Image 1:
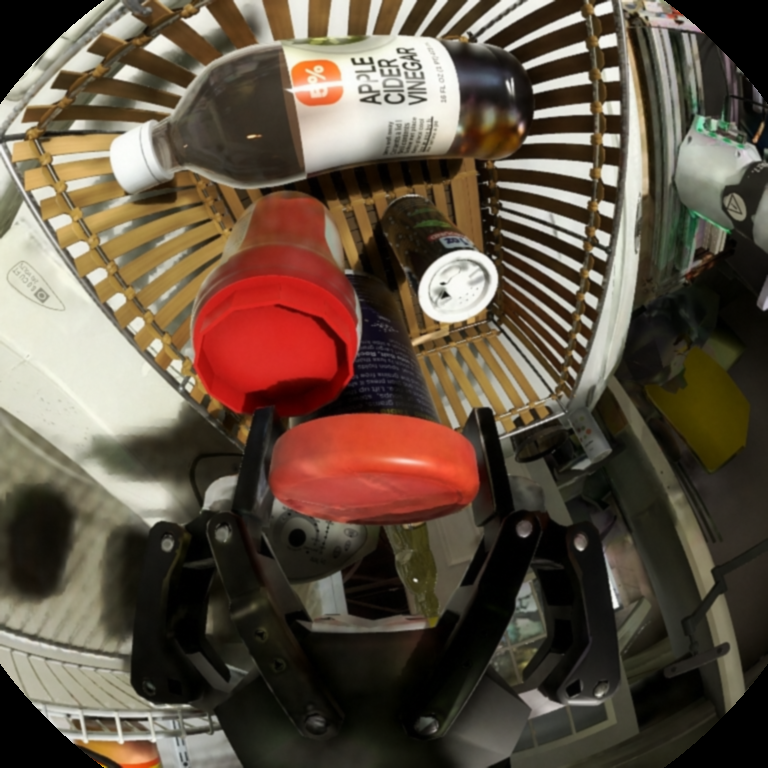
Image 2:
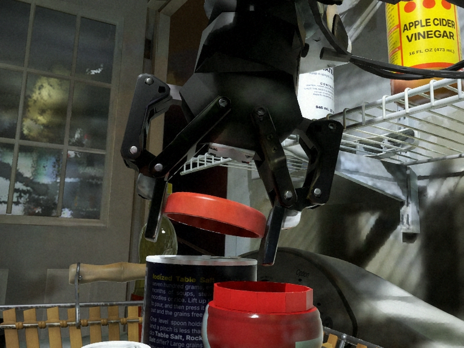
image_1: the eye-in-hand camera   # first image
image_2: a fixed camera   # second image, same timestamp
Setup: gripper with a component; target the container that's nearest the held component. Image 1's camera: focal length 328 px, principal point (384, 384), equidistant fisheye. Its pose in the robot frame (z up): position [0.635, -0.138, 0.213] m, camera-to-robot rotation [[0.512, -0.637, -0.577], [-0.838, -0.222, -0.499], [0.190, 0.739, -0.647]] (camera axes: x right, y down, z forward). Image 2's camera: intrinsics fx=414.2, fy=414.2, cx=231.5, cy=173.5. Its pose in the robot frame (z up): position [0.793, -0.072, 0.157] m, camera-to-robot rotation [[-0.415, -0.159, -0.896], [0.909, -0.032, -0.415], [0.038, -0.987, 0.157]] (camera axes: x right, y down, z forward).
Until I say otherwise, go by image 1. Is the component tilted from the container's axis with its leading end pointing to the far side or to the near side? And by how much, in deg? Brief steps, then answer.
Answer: If it were straight, the component would be seen about 63° from end-on
It's seen about 67° from end-on
Its tail end leans 67 - 63 = 4° to the far side, so its leading end points to the near side
=> 4° to the near side
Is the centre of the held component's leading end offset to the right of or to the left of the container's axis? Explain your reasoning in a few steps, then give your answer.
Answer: Leading end at (374, 465), container at (273, 370)
Gap along the axis ≈ 34.3 mm
Pushed straight on, it lands at (358, 386)
Its miss has a component of 84.6 px right
Scale that way ≈ 2.71 px/mm
Offset = 84.6 / 2.71 = 31.2 mm
=> Right
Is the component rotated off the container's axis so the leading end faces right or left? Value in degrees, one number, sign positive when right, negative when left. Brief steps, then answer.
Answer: Leading end at (374, 465)
10 mm back along its center line: (373, 494)
If it were straight, that would be at (379, 492)
The difference has a component of 6.0 px left
At about 3.19 px/mm, that's 6.0 / 3.19 = 1.9 mm
Its tail end leans asin(1.9 / 10) = 11° that way, so its leading end points right
=> +11
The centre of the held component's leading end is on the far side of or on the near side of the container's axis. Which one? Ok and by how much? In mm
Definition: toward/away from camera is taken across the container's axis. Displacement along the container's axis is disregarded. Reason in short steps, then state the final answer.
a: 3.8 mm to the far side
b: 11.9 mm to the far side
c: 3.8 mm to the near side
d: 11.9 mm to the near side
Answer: Image 1: leading end at (374, 465), container at (273, 370)
Image 2: leading end at (213, 226), container at (262, 286)
Let g be the gap along the axis, d the offset away from image 1's camera, and s the offset to the right in image 1
s ≈ 31.2 mm
In image 1 it looks 28.7 mm out along the axis: 0.71 g + 0.69 d - 0.13 s = 28.7
In image 2 it looks 35.1 mm out along the axis: 0.99 g + 0.1 d - 0.01 s = 35.1
Solving: g = 34.6 mm, d = 11.9 mm
=> b
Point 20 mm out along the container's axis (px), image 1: (271, 415)
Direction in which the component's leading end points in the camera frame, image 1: [0.01, -0.79, 0.61]
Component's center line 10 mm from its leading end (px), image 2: (216, 211)
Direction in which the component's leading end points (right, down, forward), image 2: [-0.22, 0.94, -0.24]
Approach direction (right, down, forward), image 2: [-0.04, 0.99, -0.16]
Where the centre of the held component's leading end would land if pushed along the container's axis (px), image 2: (210, 282)
